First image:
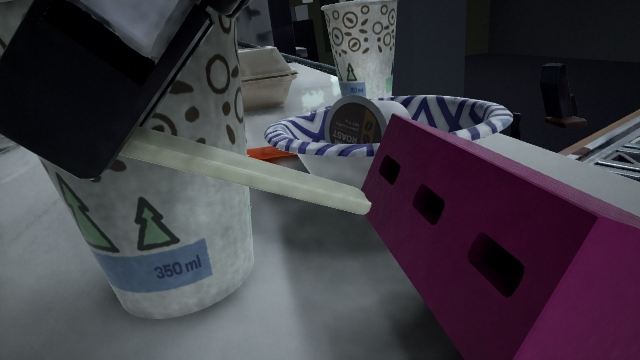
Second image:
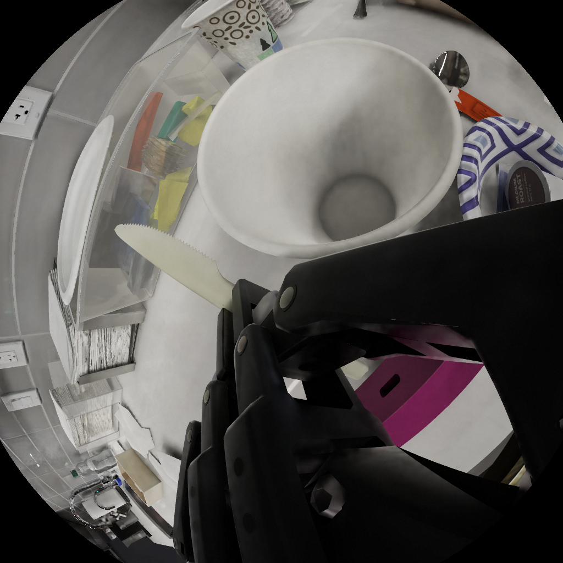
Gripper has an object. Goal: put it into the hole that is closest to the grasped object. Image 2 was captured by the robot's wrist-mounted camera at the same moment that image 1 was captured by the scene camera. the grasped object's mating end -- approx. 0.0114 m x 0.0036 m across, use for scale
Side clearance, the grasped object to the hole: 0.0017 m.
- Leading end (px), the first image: (366, 202)
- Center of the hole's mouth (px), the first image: (427, 203)
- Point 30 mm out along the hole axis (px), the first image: (321, 172)
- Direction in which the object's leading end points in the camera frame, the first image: [0.93, 0.26, 0.28]
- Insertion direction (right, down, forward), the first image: [0.92, 0.27, 0.28]
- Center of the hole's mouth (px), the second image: (389, 385)
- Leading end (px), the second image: (363, 373)
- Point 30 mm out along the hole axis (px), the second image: (349, 365)
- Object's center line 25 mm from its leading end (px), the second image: (326, 353)
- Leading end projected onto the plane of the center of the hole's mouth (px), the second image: (385, 383)
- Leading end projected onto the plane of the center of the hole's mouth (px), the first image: (424, 219)
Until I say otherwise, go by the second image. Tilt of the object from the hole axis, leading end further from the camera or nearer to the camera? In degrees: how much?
1° nearer
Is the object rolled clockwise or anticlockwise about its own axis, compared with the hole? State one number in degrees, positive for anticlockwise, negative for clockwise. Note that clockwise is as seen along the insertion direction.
-1
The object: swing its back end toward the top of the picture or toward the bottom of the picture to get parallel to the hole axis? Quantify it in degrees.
0°
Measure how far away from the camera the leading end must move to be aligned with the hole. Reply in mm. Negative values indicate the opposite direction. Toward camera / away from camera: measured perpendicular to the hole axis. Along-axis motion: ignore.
-4.1
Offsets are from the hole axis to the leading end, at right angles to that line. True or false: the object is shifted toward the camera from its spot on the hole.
False
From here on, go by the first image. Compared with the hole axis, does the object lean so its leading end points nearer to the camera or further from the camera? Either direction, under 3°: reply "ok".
ok
